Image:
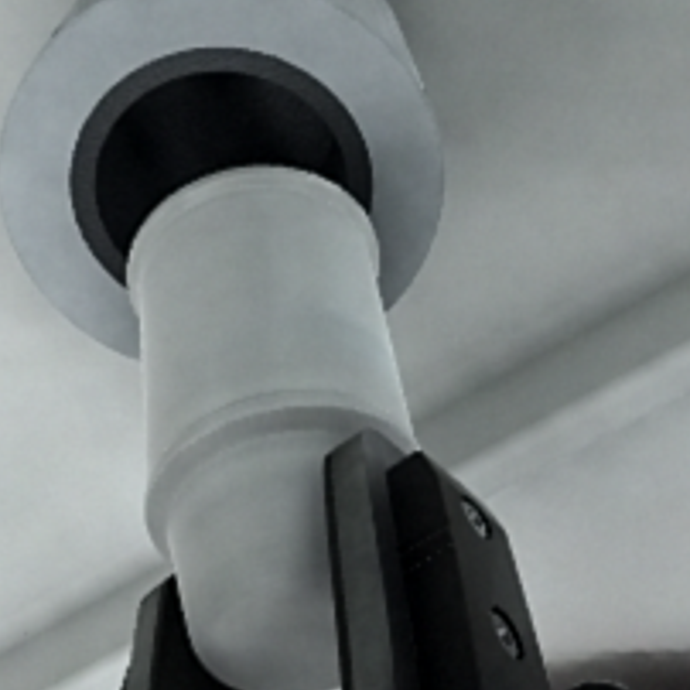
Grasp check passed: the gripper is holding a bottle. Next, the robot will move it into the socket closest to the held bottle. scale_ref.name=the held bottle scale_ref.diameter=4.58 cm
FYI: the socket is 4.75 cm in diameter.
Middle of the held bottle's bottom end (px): (254, 266)
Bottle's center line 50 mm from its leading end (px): (288, 507)
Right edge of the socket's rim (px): (348, 199)
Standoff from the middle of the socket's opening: 8 mm
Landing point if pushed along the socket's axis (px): (255, 245)
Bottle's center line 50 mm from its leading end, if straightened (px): (245, 461)
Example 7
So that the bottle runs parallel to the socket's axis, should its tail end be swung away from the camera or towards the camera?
Towards
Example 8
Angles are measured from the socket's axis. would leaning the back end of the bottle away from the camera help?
no
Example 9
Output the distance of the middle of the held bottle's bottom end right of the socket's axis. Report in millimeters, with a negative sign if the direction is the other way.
7
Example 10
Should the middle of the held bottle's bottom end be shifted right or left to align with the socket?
Left
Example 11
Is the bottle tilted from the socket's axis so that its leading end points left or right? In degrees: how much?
Left, 8°
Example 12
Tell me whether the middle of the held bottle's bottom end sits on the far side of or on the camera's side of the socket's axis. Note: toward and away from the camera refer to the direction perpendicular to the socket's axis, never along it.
Far side
